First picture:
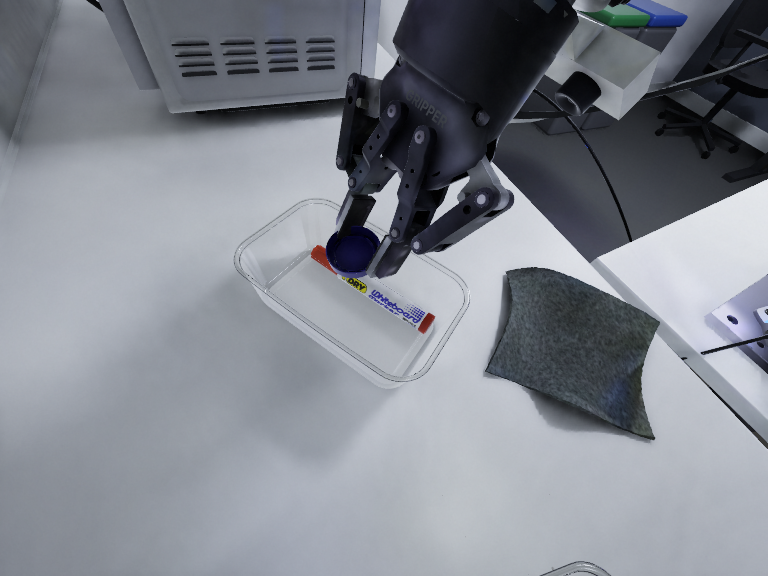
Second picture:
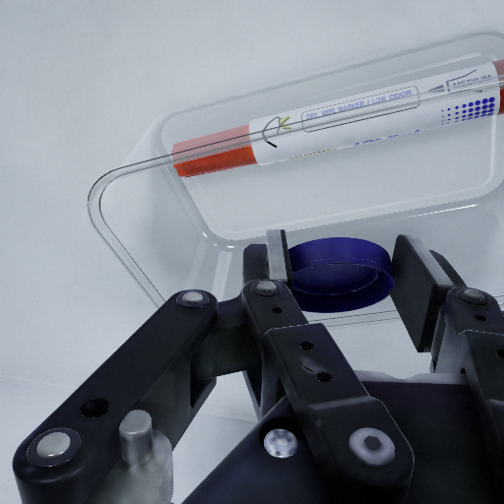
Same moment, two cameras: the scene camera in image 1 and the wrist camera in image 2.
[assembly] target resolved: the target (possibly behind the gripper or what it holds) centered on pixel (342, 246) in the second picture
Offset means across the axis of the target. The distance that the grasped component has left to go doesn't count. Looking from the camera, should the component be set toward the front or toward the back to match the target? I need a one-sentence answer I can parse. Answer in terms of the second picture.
It should be set toward the back.

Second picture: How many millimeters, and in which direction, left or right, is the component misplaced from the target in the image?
4 mm, left

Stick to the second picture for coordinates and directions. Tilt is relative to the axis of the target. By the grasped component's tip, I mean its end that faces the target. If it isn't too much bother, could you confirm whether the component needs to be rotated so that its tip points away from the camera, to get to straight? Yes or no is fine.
Yes
